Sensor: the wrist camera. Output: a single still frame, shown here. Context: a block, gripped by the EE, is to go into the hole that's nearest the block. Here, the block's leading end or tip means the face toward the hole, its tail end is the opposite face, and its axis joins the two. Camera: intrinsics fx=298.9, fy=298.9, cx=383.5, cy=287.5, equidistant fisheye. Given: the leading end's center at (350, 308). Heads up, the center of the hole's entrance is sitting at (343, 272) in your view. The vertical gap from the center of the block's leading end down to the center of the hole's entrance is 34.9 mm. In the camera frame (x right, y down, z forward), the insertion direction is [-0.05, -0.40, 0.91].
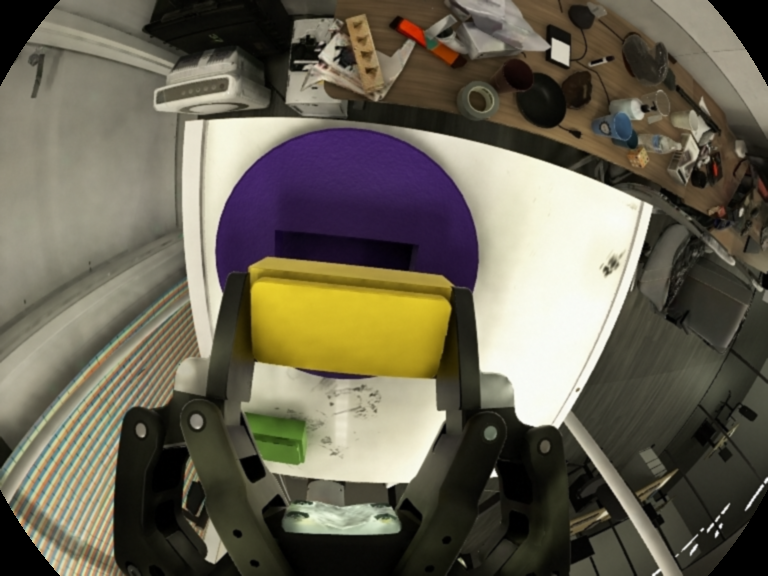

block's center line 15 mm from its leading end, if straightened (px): (348, 329)
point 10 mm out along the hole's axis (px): (341, 280)
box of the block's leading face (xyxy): [265, 256, 442, 353]

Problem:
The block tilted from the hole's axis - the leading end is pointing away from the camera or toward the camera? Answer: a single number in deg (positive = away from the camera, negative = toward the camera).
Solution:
8.8
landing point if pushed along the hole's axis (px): (354, 273)
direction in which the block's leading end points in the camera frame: [-0.07, -0.26, 0.96]
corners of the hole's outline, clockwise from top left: (275, 230), (419, 244), (406, 311), (274, 298)
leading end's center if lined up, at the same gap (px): (336, 306)

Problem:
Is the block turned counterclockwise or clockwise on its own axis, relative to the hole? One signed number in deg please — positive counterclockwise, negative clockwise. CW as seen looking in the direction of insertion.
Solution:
-0.1

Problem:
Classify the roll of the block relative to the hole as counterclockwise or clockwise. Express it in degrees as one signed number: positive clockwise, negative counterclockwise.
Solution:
0.1
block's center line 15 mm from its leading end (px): (348, 323)
